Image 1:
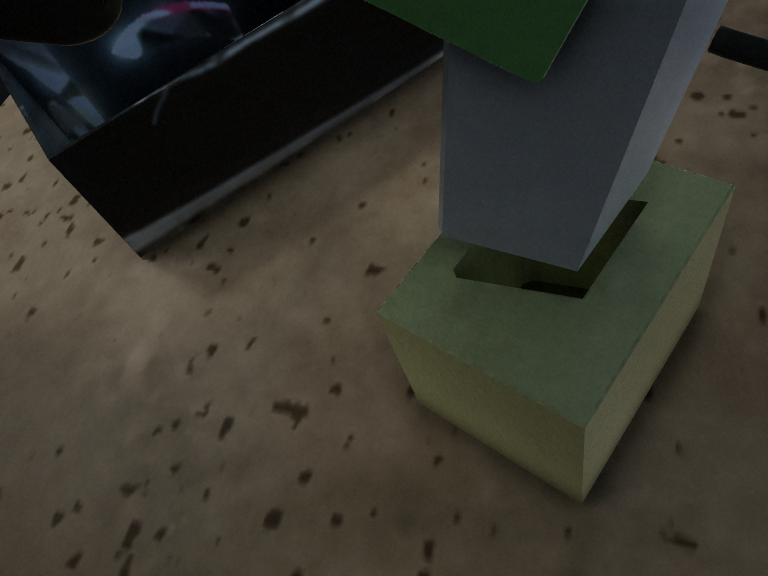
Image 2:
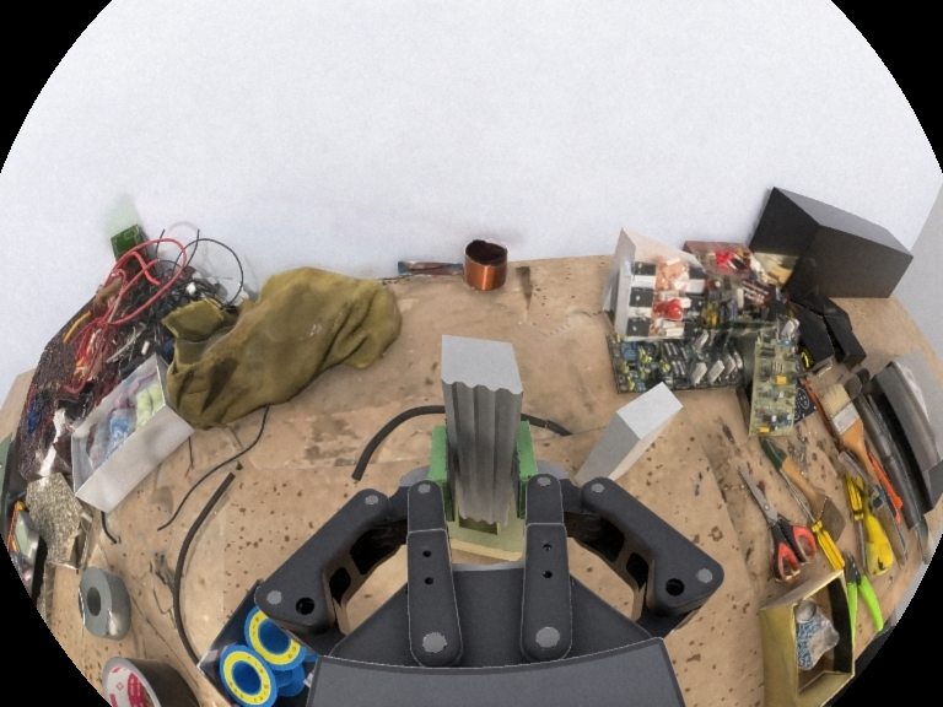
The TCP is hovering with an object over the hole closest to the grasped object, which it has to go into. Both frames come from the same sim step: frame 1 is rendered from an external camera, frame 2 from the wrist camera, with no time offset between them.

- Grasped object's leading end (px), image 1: (542, 202)

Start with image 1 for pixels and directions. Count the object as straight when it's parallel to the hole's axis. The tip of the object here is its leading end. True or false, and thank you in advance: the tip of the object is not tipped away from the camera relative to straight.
False

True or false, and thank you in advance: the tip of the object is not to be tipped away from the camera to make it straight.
True
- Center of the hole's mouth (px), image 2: (476, 508)

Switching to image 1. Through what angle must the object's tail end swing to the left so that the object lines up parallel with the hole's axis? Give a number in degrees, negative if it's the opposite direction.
11
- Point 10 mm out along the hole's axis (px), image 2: (475, 505)
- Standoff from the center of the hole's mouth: 16.6 mm
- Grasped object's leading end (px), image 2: (481, 501)
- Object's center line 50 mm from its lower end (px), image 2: (480, 455)
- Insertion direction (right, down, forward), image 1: [0.24, 0.55, 0.80]
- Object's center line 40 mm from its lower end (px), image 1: (586, 34)

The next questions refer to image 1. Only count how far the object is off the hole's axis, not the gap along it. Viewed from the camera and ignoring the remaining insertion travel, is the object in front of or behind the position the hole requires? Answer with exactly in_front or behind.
in_front

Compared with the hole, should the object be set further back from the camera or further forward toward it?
Further back

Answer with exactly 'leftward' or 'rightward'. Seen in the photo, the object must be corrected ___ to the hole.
rightward

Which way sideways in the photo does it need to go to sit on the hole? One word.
right
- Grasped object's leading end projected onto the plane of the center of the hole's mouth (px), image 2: (481, 508)
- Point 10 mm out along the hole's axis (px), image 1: (546, 209)
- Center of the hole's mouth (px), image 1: (548, 238)
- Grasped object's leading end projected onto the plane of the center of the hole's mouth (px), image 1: (545, 251)

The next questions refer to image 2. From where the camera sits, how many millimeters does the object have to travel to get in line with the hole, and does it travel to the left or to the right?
3.7 mm, to the left

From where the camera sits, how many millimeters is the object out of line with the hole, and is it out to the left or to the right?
3.7 mm, to the right

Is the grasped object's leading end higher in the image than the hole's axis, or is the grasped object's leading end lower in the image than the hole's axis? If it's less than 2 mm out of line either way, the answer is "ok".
ok
